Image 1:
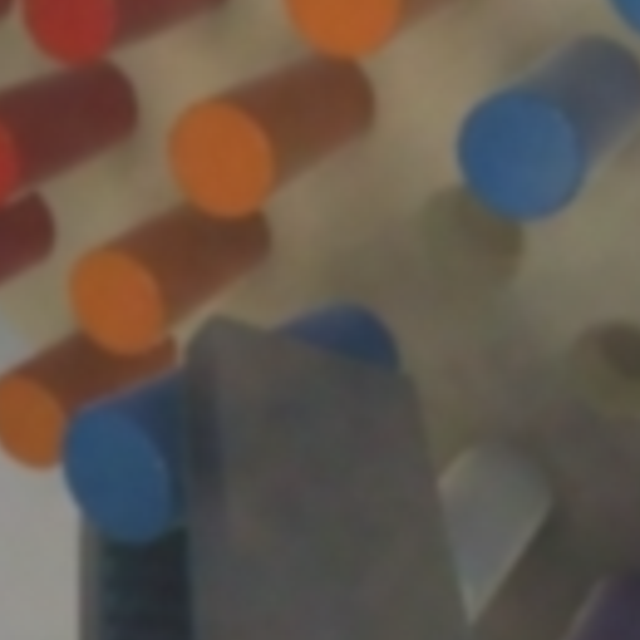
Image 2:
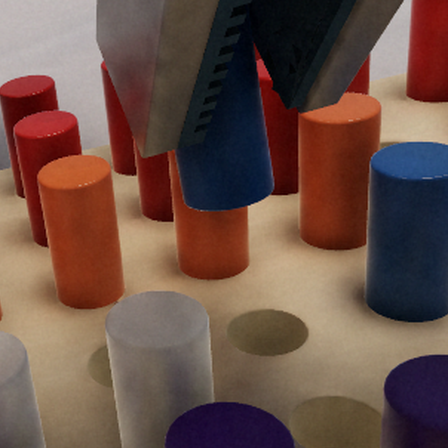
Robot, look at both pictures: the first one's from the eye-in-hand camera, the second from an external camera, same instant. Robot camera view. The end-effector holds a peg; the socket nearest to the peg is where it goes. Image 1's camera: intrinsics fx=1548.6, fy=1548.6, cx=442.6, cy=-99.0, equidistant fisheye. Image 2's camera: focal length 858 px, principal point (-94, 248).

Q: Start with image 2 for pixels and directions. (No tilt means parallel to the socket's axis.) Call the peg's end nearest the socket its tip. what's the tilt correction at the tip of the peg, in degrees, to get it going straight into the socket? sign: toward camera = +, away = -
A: -8°
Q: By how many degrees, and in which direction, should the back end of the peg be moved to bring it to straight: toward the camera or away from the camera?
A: 8°, toward the camera
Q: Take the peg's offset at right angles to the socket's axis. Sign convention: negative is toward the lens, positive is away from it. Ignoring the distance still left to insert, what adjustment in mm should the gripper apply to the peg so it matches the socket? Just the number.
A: 2.8
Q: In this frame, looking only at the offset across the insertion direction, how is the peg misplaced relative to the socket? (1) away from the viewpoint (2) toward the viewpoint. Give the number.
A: 2
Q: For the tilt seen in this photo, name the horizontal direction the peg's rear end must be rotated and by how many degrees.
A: Right, 6°
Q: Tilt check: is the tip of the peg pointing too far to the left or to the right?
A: right
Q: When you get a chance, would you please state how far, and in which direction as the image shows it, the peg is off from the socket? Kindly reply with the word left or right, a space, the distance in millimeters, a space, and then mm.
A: left 5.3 mm
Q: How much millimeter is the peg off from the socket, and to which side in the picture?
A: 5.3 mm to the left
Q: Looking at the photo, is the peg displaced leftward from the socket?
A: Yes
